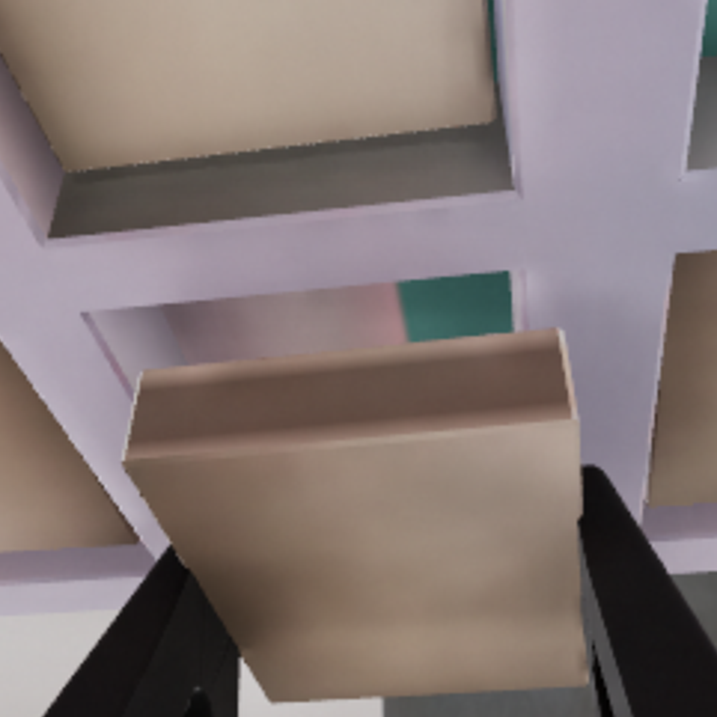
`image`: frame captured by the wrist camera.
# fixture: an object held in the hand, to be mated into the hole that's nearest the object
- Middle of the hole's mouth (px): [347, 449]
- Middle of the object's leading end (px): [390, 502]
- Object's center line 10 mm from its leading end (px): [391, 593]
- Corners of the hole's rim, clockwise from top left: [83, 313], [522, 269], [535, 545], [232, 567]
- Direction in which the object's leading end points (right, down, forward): [0.01, -0.71, 0.71]
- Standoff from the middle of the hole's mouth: 7.4 mm
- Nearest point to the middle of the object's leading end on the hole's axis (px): [347, 511]
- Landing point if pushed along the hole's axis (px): [388, 440]
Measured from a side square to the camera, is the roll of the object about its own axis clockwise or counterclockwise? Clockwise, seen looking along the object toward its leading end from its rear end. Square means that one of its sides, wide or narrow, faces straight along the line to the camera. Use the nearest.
Counterclockwise
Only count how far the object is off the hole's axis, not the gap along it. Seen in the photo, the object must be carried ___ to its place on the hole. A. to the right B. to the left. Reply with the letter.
B
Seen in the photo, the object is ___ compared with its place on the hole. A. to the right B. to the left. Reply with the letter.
A
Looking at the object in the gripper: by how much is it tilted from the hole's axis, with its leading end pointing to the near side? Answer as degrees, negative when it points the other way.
-4
